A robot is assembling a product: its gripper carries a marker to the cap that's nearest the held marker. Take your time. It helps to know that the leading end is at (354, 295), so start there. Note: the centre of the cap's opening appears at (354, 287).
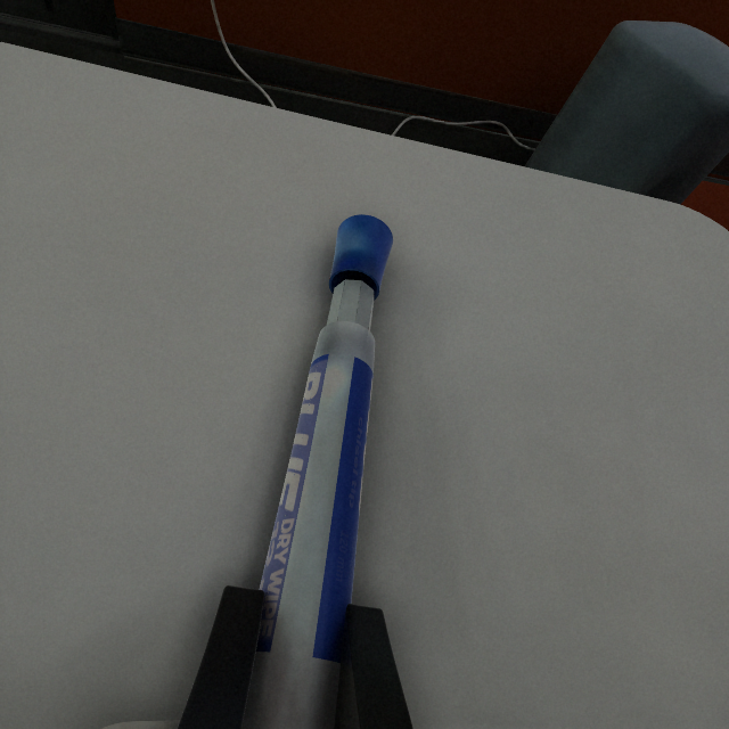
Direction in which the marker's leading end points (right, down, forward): [0.10, -0.78, 0.62]
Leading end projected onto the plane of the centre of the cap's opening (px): (354, 292)
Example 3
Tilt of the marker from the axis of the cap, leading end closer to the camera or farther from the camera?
Farther
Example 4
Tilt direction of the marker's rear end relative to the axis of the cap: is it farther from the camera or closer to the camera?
Closer
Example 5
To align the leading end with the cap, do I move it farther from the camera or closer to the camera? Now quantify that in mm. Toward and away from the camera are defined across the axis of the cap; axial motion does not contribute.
2.0 mm closer
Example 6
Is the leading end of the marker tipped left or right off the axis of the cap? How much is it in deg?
2° left
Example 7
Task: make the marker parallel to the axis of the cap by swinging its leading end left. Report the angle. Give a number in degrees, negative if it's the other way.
-2
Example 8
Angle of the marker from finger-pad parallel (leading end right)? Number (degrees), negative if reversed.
1
